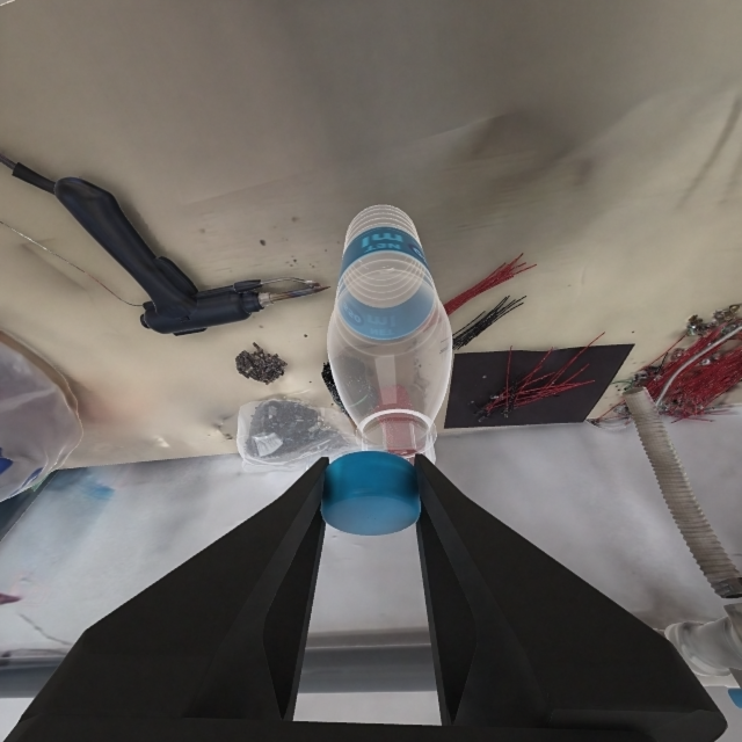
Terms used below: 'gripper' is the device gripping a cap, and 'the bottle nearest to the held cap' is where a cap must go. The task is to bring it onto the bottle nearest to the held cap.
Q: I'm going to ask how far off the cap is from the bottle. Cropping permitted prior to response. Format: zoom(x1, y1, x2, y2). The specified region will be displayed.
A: zoom(260, 370, 460, 570)
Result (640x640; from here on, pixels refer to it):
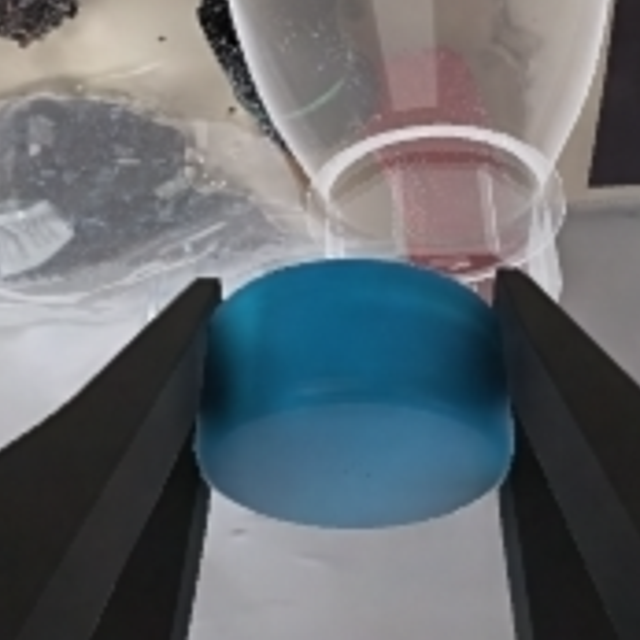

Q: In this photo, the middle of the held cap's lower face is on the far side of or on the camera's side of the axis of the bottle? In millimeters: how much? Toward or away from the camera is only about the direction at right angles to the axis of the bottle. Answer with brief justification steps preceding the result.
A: Leading end at (354, 340), bottle at (441, 310)
Gap along the axis ≈ 2.1 mm
Pushed straight on, it lands at (354, 323)
Its miss has a component of 9.9 px away from the camera
Scale that way ≈ 4.58 px/mm
Offset = 9.9 / 4.58 = 2.2 mm
Final answer: far side, 2.2 mm

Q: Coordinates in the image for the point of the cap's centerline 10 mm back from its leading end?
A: (354, 429)

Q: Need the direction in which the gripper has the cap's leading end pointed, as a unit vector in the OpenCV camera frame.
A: [0.00, -0.66, 0.75]

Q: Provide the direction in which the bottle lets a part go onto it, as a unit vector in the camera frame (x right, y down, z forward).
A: [0.00, -0.68, 0.73]
